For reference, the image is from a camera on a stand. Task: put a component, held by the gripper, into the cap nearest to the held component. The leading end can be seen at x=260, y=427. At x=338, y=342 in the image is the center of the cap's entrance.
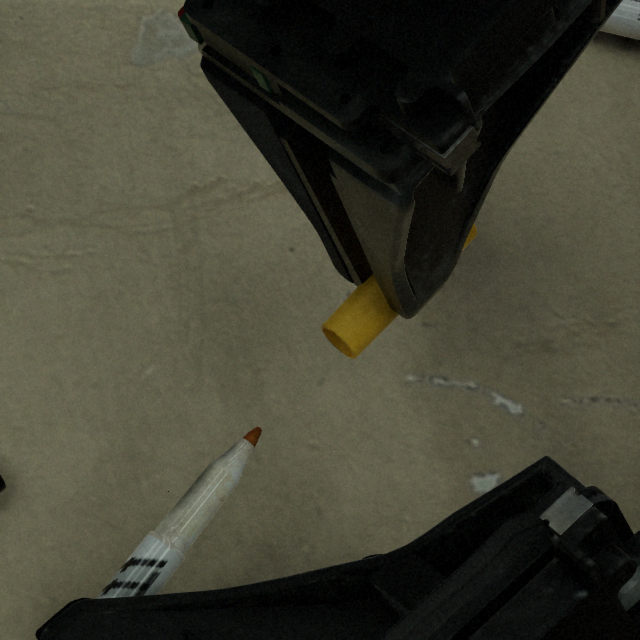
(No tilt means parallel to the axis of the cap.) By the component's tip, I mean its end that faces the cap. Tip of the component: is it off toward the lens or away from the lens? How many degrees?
Away from the lens, 3°
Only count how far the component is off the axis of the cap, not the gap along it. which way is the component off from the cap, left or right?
right
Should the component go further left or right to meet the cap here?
left
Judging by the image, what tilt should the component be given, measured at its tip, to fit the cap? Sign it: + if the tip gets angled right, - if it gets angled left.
5°
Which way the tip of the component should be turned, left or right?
It should be turned to the right.
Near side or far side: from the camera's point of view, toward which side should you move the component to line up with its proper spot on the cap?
Far side
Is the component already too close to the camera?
Yes
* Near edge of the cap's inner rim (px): x=341, y=339
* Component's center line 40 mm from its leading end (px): x=150, y=566
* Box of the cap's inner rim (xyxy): [323, 328, 353, 357]
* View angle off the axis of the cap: 78°
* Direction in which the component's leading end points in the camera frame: [0.60, -0.75, 0.27]
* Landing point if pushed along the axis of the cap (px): x=341, y=342
